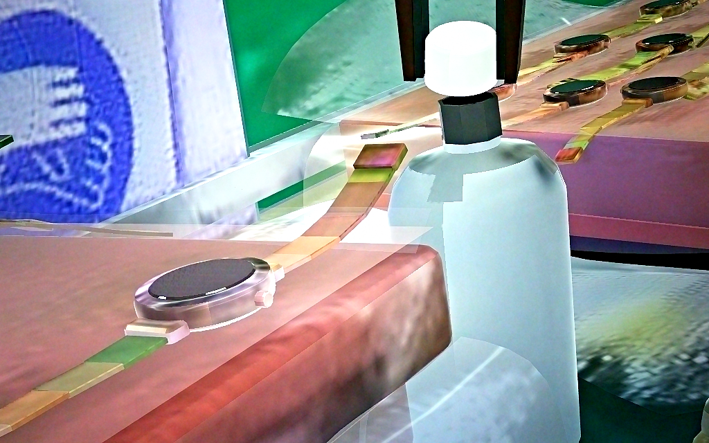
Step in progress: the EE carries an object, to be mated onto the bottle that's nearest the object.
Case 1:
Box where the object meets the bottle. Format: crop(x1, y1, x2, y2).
crop(400, 0, 540, 140)
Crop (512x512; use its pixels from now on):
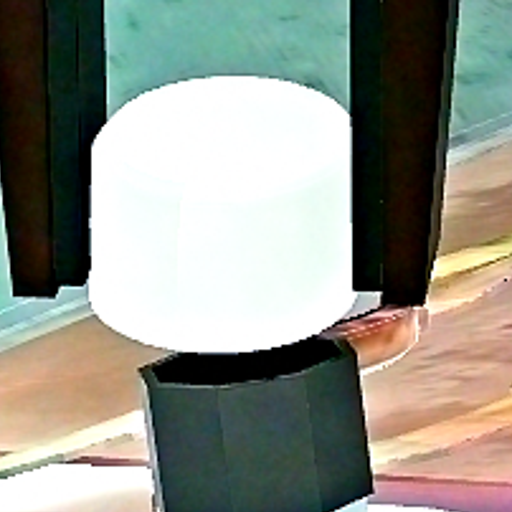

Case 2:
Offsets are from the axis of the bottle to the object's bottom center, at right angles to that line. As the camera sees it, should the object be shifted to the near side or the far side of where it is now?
the near side

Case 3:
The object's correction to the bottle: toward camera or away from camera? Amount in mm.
Toward camera, 4.3 mm.

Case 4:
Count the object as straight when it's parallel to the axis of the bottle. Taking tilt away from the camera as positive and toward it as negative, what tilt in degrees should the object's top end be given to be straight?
+16.7°

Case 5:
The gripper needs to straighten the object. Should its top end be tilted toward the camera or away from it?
away

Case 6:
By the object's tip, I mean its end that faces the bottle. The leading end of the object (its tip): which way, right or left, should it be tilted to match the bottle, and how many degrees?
Right, 5.7°

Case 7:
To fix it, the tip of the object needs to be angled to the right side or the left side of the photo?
It needs to be angled to the right side.
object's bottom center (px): [223, 288]
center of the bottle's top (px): [244, 361]
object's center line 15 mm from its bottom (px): [220, 158]
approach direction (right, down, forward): [0.15, 0.95, 0.29]
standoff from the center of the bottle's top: 7.0 mm
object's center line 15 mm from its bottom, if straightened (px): [204, 146]
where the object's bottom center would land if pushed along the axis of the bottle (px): [231, 354]
